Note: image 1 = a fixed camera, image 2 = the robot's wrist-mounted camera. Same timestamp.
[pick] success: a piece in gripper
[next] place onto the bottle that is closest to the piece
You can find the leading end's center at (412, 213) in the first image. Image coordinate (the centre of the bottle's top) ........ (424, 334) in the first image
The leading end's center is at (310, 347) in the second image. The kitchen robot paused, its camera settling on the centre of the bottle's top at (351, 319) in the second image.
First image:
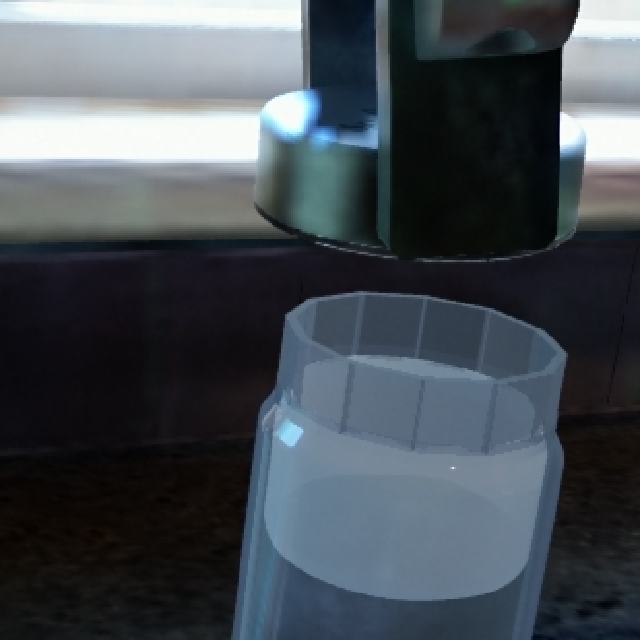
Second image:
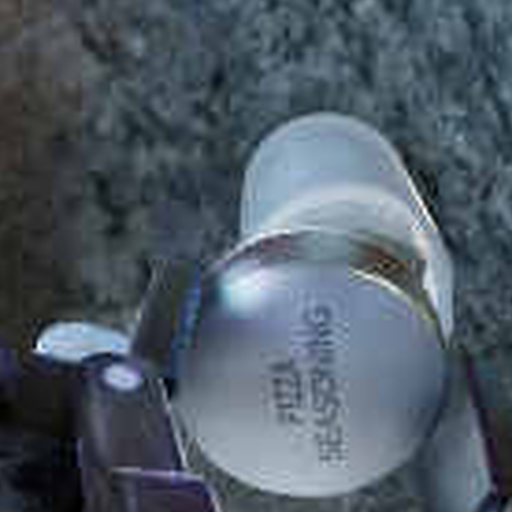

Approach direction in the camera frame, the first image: [-0.08, 0.94, 0.32]
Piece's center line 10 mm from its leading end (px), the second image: (313, 375)
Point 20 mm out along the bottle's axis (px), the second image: (361, 364)
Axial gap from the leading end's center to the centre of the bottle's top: 15.1 mm
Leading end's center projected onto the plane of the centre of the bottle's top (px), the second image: (306, 314)
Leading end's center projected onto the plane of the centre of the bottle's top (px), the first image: (397, 315)

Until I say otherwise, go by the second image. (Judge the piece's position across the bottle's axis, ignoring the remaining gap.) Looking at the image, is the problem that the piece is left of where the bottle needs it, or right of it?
It's left of it.

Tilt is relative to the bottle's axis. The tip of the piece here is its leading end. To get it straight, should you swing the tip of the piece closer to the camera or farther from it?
farther

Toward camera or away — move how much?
2.4 mm away from the camera.

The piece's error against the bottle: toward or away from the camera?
Toward
